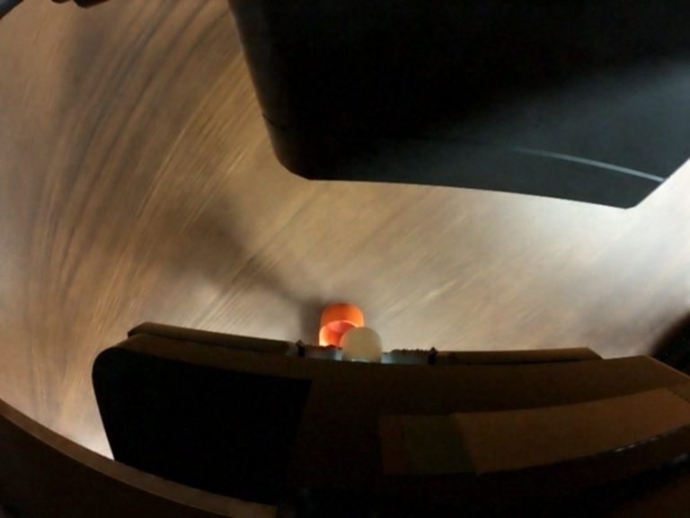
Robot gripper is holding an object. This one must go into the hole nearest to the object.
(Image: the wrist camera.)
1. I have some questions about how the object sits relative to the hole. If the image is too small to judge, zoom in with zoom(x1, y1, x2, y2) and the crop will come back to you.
zoom(300, 260, 420, 380)
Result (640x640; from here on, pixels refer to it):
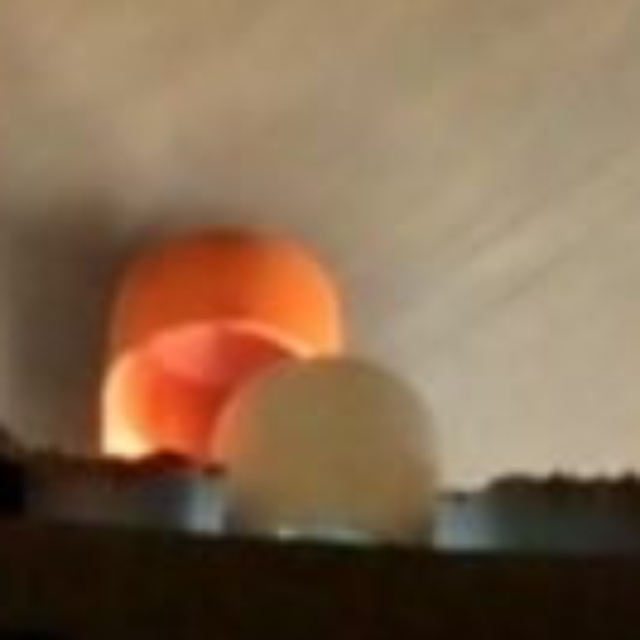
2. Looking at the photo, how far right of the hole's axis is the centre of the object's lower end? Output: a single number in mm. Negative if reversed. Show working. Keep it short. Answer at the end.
Leading end at [326, 448], hole at [221, 403]
Gap along the axis ≈ 12.9 mm
Pushed straight in, it lands at [324, 325]
Its miss has a component of 101.2 px right
Scale that way ≈ 13.08 px/mm
Offset = 101.2 / 13.08 = 7.7 mm
So: 7.7
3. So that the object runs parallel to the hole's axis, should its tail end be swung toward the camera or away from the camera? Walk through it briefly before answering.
If it were straight, the object would be seen about 46° from end-on
It's seen about 32° from end-on
Its tail end leans 46 - 32 = 14° toward the camera, so its leading end points away from the camera
So: Away
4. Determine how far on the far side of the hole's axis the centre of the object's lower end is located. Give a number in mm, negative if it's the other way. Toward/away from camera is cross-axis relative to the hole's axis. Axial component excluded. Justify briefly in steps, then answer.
Leading end at [326, 448], hole at [221, 403]
Gap along the axis ≈ 12.9 mm
Pushed straight in, it lands at [324, 325]
Its miss has a component of 78.3 px toward the camera
Scale that way ≈ 9.35 px/mm
Offset = 78.3 / 9.35 = 8.4 mm
So: -8.4
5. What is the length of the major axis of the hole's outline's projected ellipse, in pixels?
204
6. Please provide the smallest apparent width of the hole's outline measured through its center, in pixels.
142
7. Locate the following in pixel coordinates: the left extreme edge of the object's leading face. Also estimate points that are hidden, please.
[212, 445]
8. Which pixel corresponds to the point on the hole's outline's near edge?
[220, 327]
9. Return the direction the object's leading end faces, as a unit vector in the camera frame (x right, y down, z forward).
[0.05, -0.30, 0.95]
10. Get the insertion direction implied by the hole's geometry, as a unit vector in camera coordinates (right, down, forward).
[0.02, -0.52, 0.85]
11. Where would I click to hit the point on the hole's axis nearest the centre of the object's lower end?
[216, 524]
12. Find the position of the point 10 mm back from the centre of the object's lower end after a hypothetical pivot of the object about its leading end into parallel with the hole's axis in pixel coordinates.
[328, 555]
